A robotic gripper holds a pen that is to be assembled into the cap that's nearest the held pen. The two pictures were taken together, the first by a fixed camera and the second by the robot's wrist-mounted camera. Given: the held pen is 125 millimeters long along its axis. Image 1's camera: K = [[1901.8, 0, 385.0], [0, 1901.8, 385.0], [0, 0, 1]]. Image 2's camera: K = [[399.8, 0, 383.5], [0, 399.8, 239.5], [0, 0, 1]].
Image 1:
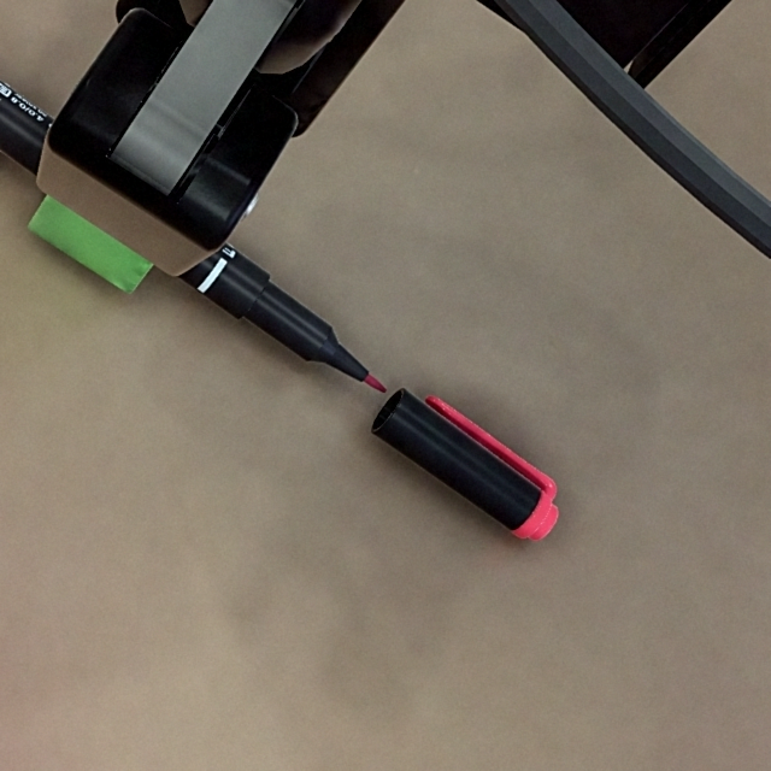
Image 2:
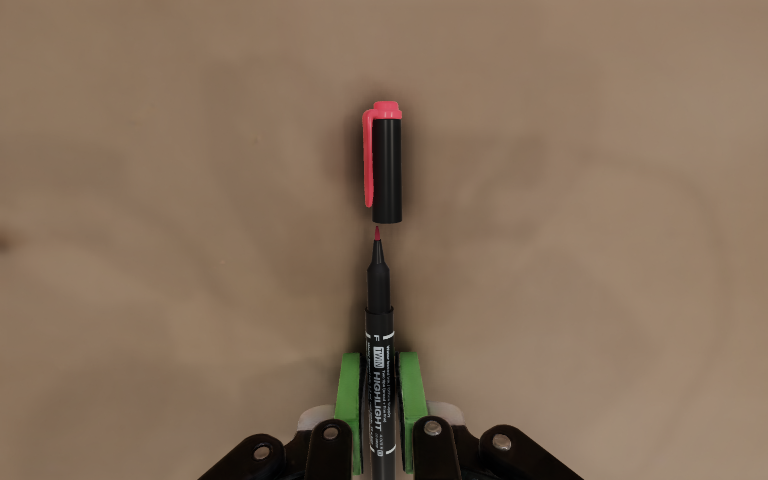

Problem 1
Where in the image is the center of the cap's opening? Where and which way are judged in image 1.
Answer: [387, 410]
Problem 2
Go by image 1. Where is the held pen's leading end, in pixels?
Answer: [386, 391]
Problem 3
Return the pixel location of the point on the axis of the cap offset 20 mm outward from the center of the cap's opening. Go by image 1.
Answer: [304, 350]
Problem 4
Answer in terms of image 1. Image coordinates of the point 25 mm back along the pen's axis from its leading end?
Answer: [282, 317]
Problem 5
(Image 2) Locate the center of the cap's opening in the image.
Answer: [387, 220]
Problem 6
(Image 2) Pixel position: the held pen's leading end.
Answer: [377, 225]
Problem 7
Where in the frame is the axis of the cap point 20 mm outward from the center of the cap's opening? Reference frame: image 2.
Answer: [387, 274]
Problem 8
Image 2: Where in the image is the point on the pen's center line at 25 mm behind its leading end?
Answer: [378, 292]
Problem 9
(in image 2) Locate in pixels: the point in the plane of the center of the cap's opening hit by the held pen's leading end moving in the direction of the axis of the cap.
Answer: [376, 220]
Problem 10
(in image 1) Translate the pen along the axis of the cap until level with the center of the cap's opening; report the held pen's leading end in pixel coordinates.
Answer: [393, 397]
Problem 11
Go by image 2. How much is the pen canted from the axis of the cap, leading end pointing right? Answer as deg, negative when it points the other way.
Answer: -1
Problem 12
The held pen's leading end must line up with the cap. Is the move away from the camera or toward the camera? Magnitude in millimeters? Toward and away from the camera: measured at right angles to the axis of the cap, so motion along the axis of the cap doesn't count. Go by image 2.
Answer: Toward, 0.1 mm
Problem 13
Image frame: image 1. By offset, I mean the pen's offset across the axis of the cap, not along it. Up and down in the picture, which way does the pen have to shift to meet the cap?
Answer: Down
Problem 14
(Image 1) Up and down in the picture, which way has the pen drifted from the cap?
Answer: Up
